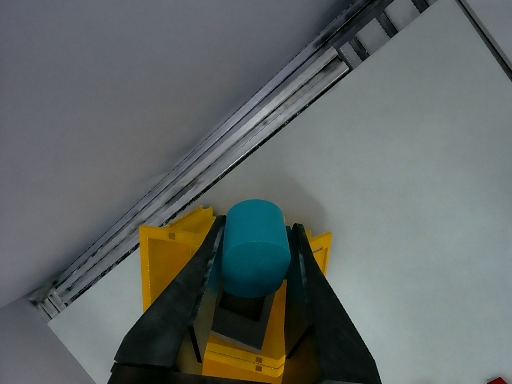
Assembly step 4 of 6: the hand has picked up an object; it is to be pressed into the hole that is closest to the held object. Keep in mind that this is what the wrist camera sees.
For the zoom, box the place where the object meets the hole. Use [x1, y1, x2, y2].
[130, 184, 330, 384]
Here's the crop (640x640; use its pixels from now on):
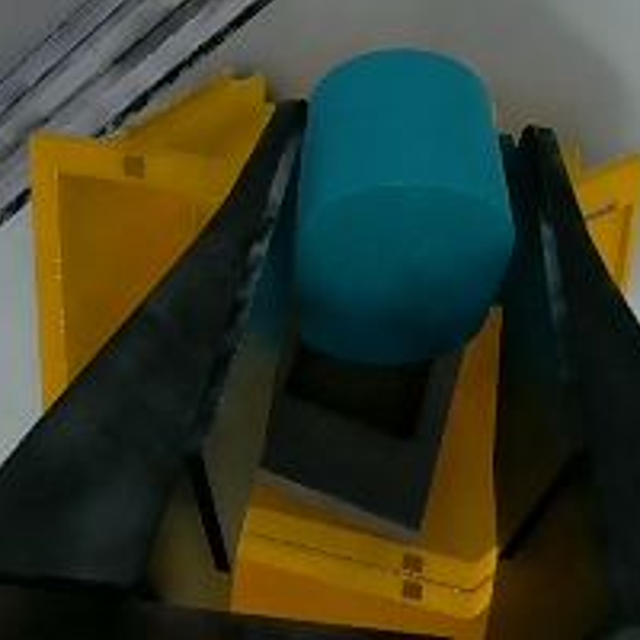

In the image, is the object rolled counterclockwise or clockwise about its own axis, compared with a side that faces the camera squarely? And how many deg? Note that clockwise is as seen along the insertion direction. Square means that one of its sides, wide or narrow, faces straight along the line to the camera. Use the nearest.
10° counterclockwise

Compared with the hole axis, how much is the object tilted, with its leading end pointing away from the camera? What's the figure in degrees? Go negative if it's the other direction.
-4

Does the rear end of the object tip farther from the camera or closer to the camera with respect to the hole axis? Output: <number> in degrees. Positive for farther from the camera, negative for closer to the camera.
4

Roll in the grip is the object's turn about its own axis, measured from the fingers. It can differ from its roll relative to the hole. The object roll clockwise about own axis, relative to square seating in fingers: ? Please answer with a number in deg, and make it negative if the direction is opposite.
-6

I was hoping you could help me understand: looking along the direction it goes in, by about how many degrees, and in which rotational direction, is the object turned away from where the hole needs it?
19° counterclockwise

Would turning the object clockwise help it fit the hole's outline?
Yes.

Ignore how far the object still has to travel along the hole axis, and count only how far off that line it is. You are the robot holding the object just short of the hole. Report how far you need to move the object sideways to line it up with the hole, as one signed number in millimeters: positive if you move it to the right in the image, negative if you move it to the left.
-3 mm

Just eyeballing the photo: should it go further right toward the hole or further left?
It should go further left.

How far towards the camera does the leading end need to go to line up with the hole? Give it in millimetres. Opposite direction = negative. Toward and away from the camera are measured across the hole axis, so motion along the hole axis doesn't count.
-10

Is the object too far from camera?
No
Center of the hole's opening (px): (364, 352)
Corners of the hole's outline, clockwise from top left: (323, 275), (445, 318), (411, 441), (275, 389)
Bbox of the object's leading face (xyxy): [347, 234, 417, 365]

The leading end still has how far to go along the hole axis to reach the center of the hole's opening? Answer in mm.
Can't tell exactly from this far: probably 59 to 84 mm. A closer look would help.
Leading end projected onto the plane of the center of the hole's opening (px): (367, 389)
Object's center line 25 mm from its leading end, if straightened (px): (389, 243)
